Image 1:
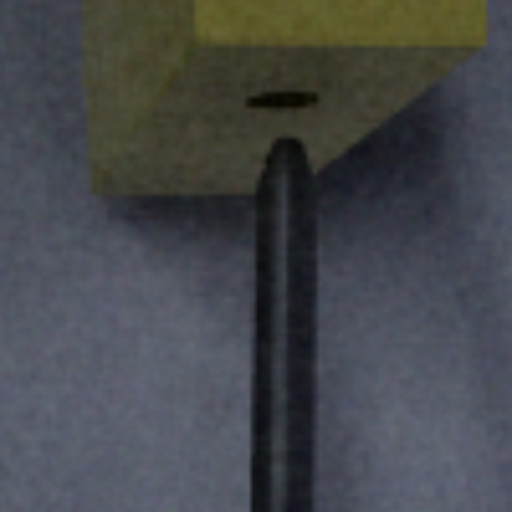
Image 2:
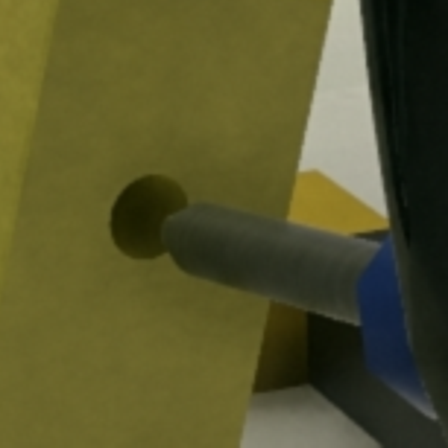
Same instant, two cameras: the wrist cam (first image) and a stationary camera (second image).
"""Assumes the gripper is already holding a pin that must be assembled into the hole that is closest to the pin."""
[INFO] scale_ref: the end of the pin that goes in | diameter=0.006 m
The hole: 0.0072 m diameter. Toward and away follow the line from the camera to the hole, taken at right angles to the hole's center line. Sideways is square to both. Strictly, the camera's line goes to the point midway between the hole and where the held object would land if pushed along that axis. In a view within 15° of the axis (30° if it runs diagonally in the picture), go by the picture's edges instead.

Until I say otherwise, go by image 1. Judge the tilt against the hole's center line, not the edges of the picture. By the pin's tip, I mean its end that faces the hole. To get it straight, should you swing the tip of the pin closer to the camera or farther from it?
closer

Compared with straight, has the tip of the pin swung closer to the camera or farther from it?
farther

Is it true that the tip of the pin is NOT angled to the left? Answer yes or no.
yes

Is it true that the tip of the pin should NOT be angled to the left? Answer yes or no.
no
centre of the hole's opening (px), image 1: (282, 101)
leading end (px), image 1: (287, 141)
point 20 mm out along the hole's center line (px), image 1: (293, 308)
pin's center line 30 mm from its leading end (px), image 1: (283, 443)
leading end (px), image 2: (176, 232)
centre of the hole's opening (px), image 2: (149, 217)
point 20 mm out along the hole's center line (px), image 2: (280, 294)
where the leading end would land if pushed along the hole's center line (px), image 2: (152, 218)
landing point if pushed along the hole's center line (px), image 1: (285, 101)

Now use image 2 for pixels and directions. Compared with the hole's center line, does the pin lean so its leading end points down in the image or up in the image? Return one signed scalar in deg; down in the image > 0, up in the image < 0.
+6.7

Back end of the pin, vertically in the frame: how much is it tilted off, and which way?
6.7°, up
